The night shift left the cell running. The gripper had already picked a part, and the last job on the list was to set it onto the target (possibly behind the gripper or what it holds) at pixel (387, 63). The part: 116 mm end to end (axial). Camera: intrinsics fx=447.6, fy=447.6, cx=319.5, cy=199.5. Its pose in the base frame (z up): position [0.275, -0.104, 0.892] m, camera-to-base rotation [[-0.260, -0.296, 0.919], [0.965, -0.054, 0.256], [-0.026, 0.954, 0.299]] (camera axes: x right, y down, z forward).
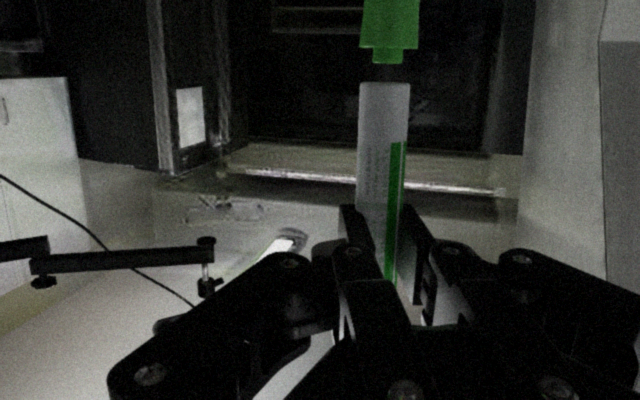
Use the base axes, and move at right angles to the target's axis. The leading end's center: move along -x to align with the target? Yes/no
Yes
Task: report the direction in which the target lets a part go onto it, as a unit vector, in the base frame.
[0.00, 0.00, -1.00]
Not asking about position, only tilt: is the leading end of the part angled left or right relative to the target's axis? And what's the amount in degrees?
1.0 degrees left
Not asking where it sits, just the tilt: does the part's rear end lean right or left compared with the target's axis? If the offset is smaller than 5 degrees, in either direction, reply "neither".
neither
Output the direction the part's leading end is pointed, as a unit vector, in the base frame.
[0.02, -0.01, -1.00]
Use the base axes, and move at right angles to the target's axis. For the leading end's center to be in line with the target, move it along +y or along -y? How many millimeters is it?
1.5 mm -y
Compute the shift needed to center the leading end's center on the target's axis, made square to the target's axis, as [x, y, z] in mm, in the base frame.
[-4.2, -1.5, 0.0]
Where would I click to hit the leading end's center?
(385, 82)
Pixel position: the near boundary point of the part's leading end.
(384, 83)
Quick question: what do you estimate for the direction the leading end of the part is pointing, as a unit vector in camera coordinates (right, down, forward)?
[0.01, -0.96, -0.29]
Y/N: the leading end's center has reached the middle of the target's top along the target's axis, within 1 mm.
No
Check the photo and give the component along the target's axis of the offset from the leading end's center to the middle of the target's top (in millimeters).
6.3
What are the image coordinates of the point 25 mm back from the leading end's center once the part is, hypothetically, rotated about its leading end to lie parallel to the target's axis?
(380, 155)
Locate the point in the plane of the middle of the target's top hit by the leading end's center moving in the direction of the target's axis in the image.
(386, 63)
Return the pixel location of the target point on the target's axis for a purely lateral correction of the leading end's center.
(385, 83)
